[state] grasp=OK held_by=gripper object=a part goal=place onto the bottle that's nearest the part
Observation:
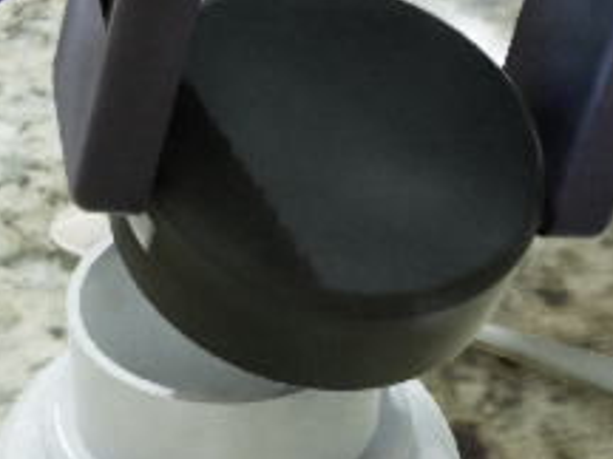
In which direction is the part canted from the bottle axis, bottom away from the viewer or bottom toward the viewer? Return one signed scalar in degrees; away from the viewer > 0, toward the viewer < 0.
+16
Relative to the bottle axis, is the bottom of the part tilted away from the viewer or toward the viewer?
Away
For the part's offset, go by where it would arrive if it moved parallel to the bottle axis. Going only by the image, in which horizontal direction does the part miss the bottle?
Rightward
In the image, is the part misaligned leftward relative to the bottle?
No
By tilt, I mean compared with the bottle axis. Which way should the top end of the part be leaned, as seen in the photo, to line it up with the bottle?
Left
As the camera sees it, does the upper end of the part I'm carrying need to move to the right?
No
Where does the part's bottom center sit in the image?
(306, 218)
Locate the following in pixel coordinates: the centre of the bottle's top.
(223, 297)
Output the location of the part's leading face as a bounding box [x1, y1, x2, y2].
[104, 63, 503, 394]
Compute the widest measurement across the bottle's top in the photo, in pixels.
314 px
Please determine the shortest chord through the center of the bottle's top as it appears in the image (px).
199 px
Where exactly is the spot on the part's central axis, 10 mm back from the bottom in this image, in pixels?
(331, 156)
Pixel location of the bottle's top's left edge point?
(64, 295)
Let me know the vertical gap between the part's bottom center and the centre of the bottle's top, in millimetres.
9 mm
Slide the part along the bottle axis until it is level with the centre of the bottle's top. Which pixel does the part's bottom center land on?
(304, 292)
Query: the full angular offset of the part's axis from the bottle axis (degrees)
20 deg
